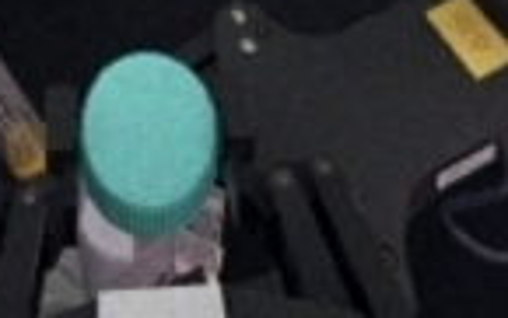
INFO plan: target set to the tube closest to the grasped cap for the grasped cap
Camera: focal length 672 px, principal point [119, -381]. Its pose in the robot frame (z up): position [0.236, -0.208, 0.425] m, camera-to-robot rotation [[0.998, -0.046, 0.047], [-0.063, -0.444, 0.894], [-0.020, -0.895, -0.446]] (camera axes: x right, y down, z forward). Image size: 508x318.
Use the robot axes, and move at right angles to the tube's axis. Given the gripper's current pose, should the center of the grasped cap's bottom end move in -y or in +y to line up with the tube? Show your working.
Move right ≈ -6.3 mm, along [1.00, -0.06, 0.00]
Move away from the camera ≈ 1.8 mm, along [0.06, 1.00, 0.00]
y: -6.3 × -0.06 + 1.8 × 1.0 = 2.2 mm
Final answer: +y

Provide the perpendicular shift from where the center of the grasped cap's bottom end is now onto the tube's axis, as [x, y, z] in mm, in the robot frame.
[-6.2, 2.2, 0.0]

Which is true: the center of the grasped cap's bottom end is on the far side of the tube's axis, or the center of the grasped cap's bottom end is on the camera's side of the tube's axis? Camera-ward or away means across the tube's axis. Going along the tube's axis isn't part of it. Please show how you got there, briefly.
Lower end at [147, 149], tube at [124, 194]
Gap along the axis ≈ 26.5 mm
Pushed straight on, it lands at [147, 202]
Its miss has a component of 8.4 px towards the camera
Scale that way ≈ 4.54 px/mm
Offset = 8.4 / 4.54 = 1.9 mm
Final answer: Camera's side

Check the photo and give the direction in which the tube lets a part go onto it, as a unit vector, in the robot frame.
[0.00, 0.00, -1.00]
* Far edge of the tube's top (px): [123, 135]
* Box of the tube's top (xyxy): [72, 136, 175, 262]
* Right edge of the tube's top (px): [176, 194]
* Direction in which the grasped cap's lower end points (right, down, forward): [0.01, 0.85, 0.53]
